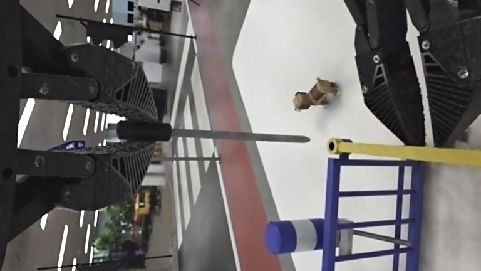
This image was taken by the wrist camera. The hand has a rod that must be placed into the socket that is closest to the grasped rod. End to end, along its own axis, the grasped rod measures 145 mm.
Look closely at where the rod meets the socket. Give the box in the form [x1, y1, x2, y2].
[260, 90, 360, 190]
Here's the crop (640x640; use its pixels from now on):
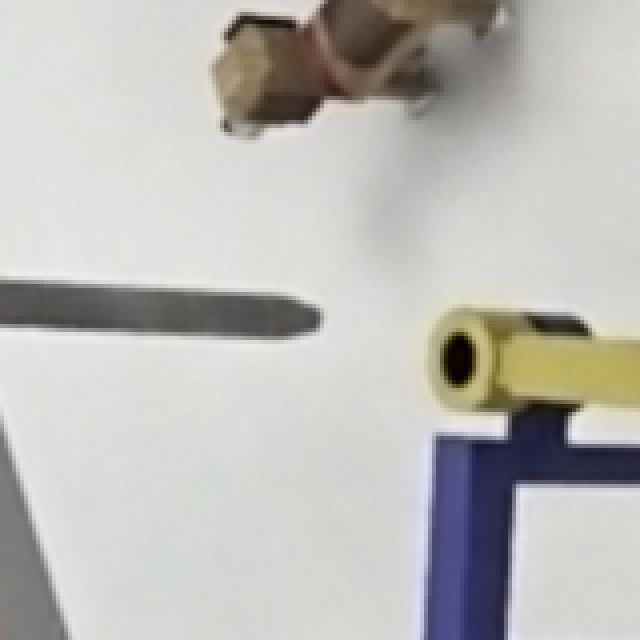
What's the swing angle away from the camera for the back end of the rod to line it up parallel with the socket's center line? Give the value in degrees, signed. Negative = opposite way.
-3
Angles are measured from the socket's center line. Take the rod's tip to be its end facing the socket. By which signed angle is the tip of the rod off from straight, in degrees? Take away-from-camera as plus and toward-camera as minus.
-3°
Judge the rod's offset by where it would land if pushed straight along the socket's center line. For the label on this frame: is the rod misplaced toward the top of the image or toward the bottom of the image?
Top
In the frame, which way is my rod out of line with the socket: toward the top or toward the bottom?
top
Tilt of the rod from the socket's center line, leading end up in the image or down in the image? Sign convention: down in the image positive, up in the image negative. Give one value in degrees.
0
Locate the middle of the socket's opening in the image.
(458, 360)
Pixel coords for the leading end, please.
(315, 319)
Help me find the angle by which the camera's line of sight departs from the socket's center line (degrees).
52 deg
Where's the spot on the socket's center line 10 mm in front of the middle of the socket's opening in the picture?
(395, 357)
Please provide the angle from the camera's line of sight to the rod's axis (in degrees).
59 deg
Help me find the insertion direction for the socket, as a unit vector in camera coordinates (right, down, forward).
[0.93, 0.04, 0.36]
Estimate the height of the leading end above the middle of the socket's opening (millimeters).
22 mm
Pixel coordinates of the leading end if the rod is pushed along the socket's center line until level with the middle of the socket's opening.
(460, 326)
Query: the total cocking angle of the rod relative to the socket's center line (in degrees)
3 deg
